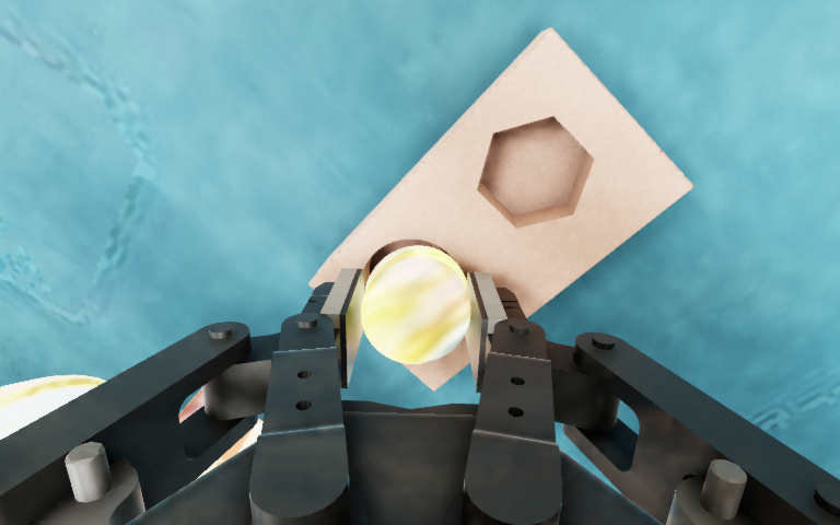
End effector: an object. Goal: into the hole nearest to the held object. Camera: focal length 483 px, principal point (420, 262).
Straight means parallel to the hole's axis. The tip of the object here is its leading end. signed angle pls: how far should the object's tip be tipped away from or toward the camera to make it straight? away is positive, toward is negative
-15°
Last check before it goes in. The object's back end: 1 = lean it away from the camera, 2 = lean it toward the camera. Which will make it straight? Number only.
1
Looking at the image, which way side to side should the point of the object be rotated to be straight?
Right
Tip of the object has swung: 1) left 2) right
1
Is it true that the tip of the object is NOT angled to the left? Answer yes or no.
no
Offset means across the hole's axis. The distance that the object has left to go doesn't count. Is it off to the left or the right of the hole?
right
